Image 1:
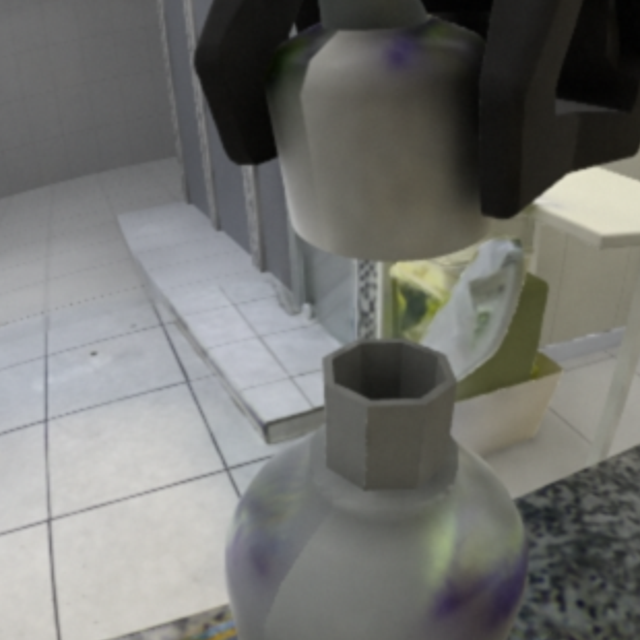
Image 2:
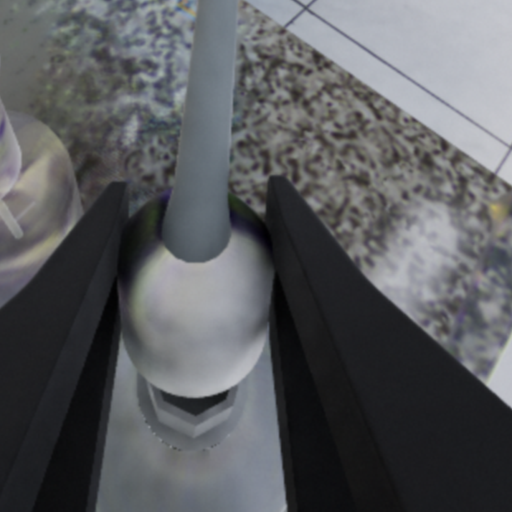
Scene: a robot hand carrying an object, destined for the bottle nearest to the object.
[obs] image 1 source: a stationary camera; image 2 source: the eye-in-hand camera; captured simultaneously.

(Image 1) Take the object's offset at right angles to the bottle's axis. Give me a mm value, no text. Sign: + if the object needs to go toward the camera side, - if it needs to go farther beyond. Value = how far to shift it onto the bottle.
-1.8
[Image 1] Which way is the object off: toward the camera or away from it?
Toward the camera, 1.8 mm.
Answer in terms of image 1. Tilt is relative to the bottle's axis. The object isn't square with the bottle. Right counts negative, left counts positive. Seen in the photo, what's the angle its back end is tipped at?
3°
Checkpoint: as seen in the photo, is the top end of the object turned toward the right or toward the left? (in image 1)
left
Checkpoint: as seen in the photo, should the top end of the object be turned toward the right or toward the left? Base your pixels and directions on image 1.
right
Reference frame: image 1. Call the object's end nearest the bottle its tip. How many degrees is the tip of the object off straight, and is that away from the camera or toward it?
14°, away from the camera
